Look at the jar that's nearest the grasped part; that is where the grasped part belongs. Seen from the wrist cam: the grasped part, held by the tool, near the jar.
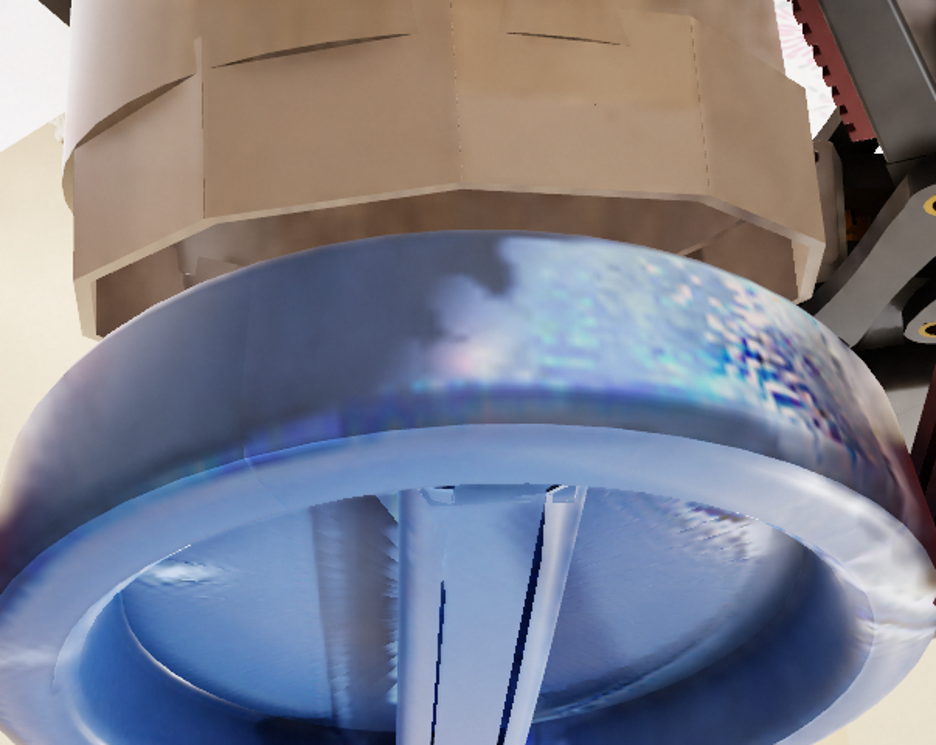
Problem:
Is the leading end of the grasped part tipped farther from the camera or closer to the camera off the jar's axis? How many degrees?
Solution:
farther, 27 deg

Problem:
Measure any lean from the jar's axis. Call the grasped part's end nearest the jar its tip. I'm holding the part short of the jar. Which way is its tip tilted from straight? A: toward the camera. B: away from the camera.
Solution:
B

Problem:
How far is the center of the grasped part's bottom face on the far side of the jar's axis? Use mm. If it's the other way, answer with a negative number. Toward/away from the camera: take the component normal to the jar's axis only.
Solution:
-1

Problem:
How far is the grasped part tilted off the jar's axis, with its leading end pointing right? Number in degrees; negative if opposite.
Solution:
0

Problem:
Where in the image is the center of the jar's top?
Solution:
(453, 316)

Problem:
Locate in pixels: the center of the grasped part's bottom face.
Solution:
(462, 532)

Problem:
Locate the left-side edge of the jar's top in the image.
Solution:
(86, 337)

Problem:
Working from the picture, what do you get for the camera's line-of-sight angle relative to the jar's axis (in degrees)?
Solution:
76 deg

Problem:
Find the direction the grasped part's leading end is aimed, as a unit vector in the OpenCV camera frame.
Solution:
[-0.08, -0.78, 0.62]

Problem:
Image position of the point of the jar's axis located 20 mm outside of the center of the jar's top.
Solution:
(464, 503)

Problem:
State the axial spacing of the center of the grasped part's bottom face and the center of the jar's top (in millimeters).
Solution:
23 mm

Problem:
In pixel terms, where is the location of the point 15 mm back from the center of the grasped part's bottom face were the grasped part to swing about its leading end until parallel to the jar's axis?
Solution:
(471, 683)

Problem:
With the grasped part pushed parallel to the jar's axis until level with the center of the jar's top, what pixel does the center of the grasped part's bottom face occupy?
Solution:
(449, 315)
